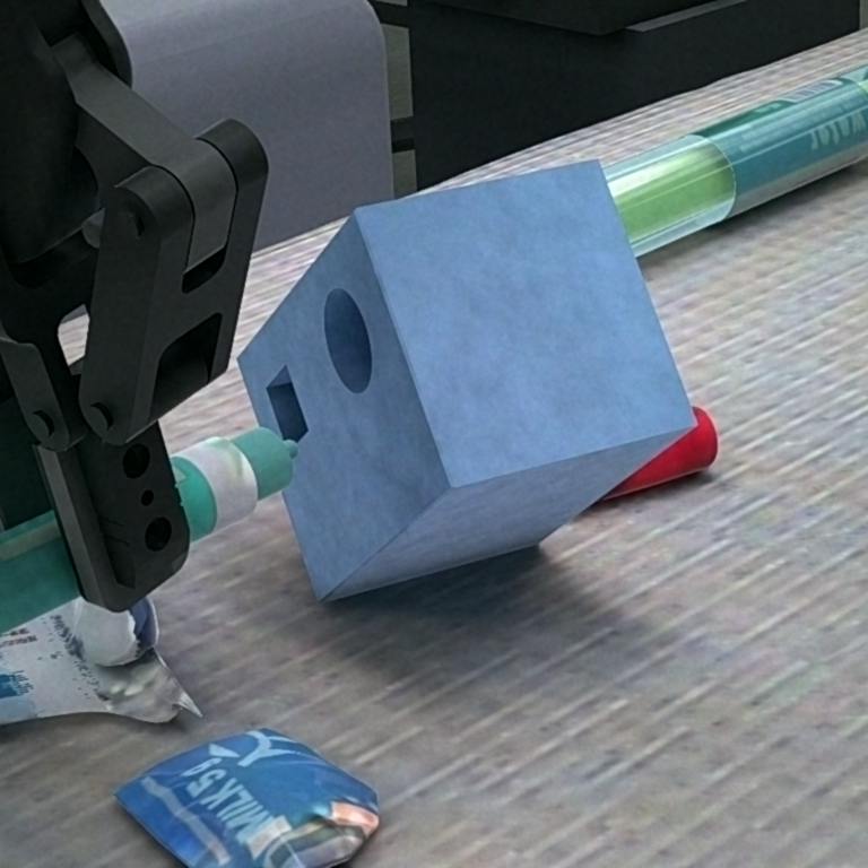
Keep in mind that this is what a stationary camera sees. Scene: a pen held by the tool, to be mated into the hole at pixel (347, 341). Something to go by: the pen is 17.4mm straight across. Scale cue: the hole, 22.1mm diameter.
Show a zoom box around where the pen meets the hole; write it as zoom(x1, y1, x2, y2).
zoom(30, 190, 490, 650)
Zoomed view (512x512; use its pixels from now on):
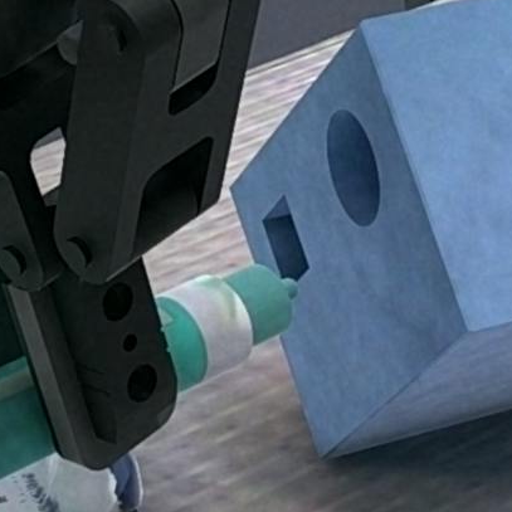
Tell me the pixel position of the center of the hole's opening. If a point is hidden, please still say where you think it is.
[352, 168]
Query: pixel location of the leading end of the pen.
[295, 285]
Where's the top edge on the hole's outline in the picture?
[339, 109]
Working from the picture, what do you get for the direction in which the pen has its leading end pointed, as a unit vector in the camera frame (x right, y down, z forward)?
[0.67, -0.32, 0.67]
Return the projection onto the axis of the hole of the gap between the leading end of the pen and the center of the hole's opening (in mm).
18.0 mm
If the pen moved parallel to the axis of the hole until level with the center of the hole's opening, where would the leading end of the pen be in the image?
[384, 264]
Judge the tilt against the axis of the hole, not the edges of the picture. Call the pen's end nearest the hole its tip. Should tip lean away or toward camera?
toward
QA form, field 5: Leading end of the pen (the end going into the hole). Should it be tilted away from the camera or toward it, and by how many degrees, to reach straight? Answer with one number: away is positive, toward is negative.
-18°
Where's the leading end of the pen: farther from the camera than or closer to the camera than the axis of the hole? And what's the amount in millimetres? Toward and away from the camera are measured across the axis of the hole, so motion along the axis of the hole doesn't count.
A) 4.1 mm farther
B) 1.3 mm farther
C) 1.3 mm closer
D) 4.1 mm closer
D
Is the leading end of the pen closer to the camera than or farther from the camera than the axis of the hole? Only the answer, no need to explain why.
Closer
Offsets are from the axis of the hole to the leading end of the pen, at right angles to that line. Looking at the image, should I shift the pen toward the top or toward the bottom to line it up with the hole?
Shift it toward the top of the image.
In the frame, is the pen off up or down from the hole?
down
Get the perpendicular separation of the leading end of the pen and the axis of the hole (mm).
18.9 mm
